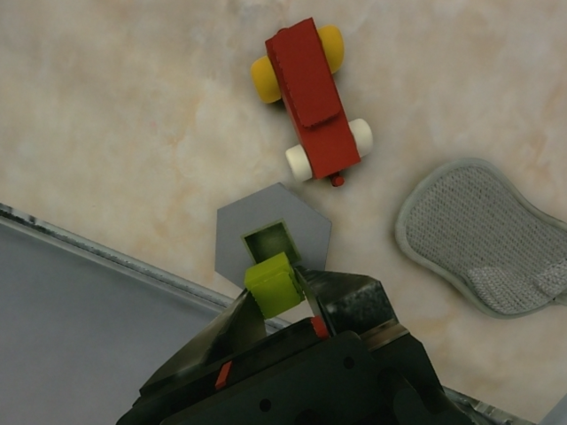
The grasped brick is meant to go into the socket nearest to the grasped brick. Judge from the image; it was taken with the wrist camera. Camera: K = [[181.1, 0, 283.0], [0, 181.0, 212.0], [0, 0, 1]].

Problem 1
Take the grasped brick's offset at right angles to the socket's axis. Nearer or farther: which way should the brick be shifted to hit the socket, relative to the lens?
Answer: Nearer

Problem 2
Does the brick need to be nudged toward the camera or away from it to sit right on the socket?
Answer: Toward it

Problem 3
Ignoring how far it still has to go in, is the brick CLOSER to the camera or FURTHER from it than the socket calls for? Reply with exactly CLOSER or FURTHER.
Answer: FURTHER

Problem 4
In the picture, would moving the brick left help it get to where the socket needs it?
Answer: Yes

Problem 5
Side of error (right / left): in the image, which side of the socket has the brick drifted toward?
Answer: Right

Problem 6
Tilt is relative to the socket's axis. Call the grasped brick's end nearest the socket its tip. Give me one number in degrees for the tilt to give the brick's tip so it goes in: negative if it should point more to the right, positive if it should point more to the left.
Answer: -9°
